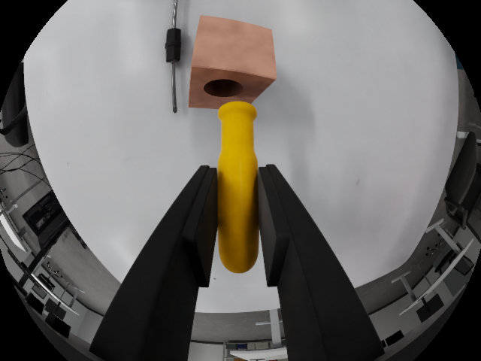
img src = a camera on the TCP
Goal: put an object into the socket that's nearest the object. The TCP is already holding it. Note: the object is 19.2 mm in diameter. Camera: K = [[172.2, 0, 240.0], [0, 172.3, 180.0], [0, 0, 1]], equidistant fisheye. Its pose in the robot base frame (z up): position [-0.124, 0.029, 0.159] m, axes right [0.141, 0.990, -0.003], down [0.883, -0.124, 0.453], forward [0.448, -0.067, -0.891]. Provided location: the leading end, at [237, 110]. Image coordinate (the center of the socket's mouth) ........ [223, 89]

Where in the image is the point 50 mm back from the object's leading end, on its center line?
[238, 214]

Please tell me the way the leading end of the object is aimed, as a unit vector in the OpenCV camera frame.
[-0.01, -0.99, 0.13]

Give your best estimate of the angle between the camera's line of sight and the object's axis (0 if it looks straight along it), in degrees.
59 degrees

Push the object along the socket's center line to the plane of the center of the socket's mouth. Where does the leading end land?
[237, 88]

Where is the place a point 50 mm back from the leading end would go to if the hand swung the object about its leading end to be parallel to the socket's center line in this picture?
[236, 212]

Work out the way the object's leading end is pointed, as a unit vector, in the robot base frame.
[-0.82, 0.11, -0.57]

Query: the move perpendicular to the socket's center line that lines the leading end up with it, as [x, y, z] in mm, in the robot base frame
[-1.1, -7.3, 0.1]

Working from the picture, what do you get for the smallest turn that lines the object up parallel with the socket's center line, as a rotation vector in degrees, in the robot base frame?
[2, 10, -1]

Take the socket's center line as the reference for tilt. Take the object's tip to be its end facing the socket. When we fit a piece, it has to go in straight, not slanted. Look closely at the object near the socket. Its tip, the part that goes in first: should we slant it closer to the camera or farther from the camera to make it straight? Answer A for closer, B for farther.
A

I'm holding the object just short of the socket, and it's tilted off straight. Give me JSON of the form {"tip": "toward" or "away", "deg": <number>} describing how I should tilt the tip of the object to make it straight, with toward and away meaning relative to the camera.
{"tip": "toward", "deg": 10}
